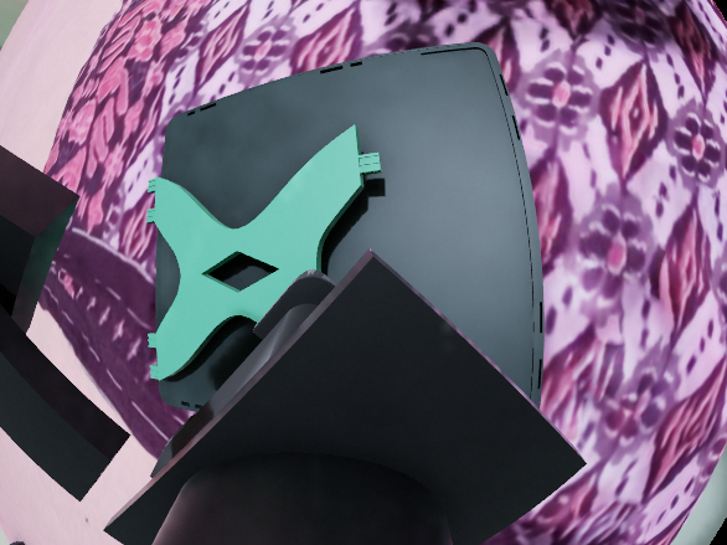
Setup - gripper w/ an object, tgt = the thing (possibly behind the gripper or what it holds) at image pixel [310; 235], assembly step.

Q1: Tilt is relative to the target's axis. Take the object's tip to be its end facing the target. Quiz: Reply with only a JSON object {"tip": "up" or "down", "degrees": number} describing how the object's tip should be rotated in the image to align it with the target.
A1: {"tip": "down", "degrees": 3}
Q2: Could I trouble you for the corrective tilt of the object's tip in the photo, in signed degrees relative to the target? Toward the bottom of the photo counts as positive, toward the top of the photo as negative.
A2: +3°
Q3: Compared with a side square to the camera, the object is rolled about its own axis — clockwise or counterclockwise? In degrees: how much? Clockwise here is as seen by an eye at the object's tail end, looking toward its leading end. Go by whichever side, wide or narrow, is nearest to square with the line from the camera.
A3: 6° counterclockwise
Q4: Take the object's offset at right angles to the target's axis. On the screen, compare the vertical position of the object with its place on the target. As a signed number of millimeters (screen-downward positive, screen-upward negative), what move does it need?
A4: -27 mm
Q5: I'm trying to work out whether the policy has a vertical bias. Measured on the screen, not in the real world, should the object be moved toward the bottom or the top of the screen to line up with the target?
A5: Top
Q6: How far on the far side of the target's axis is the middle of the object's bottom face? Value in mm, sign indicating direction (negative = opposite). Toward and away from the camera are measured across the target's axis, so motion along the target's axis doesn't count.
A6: 24
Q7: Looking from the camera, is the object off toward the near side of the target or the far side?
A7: Far side
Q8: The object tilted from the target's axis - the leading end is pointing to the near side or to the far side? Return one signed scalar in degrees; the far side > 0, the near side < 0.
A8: -1
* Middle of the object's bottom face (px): (245, 271)
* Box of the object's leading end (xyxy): [153, 126, 391, 407]
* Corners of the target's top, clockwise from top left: (166, 118), (490, 39), (536, 438), (158, 403)
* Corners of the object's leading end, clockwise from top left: (153, 181), (376, 126), (391, 407), (156, 376)
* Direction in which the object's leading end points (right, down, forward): [0.45, 0.04, 0.89]
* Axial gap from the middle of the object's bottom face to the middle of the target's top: 13 mm
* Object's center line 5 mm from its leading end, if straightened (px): (240, 271)
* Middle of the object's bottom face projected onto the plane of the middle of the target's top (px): (258, 273)
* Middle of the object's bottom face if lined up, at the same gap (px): (300, 230)
